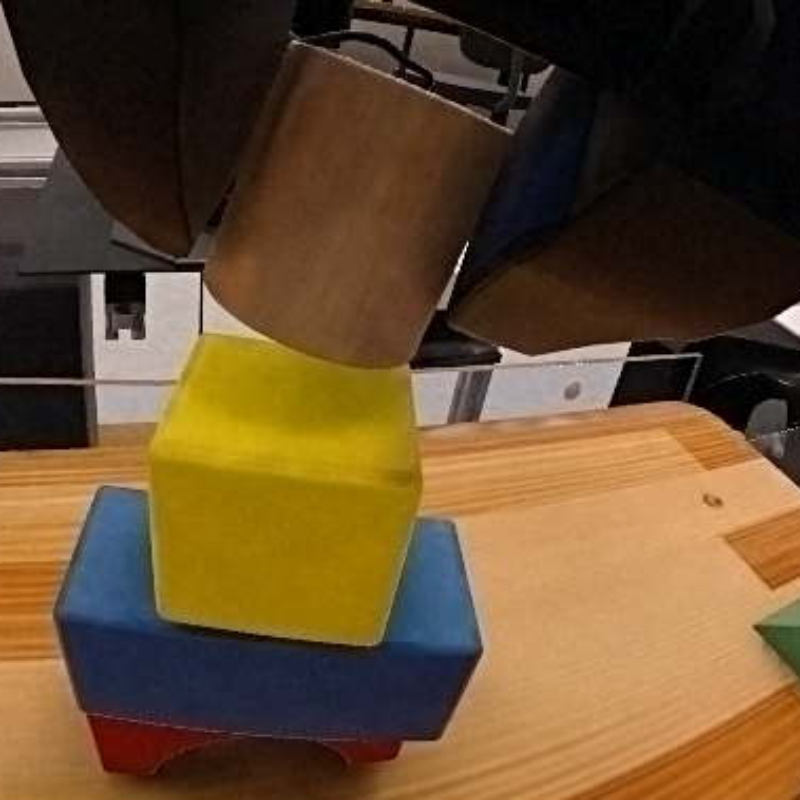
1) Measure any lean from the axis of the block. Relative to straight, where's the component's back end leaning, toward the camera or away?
It's leaning away from the camera.
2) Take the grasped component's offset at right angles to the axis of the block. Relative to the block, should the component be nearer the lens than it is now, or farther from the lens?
Nearer
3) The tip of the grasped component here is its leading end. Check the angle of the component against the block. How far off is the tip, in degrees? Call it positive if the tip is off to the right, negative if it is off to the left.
-14°
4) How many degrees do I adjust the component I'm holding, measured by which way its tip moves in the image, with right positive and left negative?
14°
